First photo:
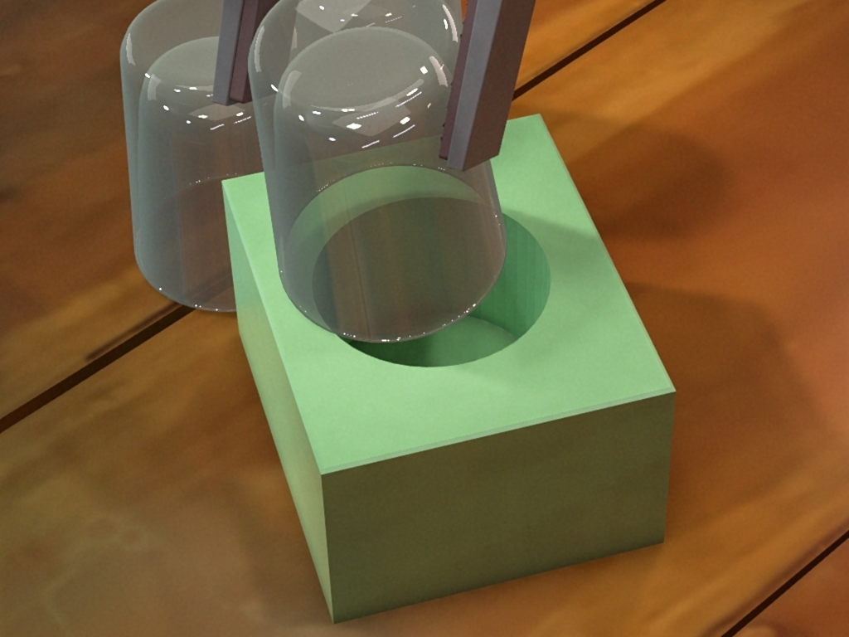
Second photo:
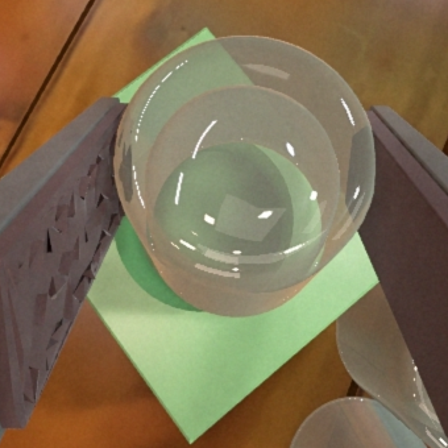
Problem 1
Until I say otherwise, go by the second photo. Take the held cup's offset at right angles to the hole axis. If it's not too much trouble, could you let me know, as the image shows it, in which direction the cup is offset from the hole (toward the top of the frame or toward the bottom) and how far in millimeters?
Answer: Toward the bottom of the frame, 1.5 mm
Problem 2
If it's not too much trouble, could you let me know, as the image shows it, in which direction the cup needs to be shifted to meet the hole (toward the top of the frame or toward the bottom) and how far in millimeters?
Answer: Toward the top of the frame, 1.5 mm
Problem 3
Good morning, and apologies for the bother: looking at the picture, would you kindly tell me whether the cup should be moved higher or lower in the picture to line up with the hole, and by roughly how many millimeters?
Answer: Higher, by 1.5 mm
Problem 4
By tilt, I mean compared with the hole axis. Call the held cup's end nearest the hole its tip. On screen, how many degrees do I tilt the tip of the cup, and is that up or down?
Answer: 8.6°, up
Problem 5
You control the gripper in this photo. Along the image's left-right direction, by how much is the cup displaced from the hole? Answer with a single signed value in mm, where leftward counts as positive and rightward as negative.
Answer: -9.5 mm
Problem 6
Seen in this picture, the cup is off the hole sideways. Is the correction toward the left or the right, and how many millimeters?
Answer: Toward the left, 9.5 mm
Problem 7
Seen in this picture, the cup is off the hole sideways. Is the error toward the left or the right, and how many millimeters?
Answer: Toward the right, 9.5 mm
